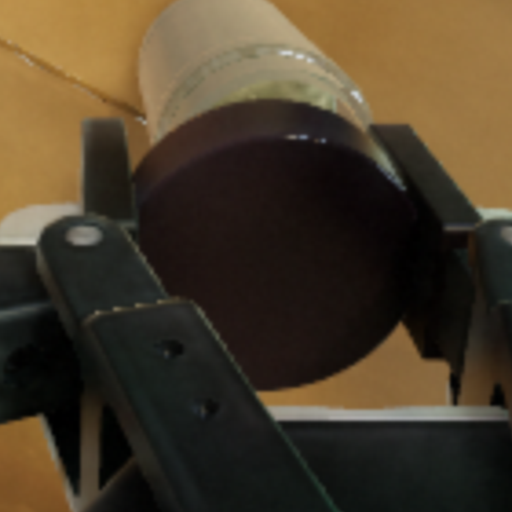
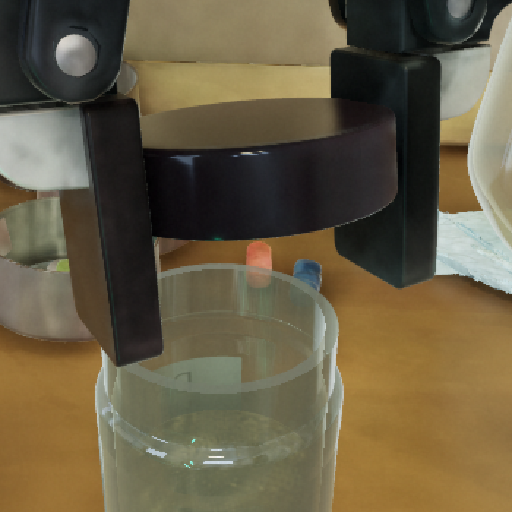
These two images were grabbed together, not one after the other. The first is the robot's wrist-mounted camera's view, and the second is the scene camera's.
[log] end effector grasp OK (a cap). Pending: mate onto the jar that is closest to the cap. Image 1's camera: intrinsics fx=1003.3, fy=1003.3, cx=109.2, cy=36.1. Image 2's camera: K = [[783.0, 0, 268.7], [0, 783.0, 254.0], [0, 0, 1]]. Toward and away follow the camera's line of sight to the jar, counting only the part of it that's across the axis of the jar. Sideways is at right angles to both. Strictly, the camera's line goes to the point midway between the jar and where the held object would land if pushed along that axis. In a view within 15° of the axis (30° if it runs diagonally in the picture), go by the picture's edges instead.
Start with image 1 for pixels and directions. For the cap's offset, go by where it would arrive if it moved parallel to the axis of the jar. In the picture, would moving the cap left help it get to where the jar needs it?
No
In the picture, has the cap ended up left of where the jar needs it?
Yes
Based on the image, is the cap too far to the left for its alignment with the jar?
Yes
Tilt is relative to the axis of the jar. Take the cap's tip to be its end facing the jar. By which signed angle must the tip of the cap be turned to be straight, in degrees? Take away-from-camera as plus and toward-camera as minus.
+10°
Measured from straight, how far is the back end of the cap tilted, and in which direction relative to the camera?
10°, away from the camera
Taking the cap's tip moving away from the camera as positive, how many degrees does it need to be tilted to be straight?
10°
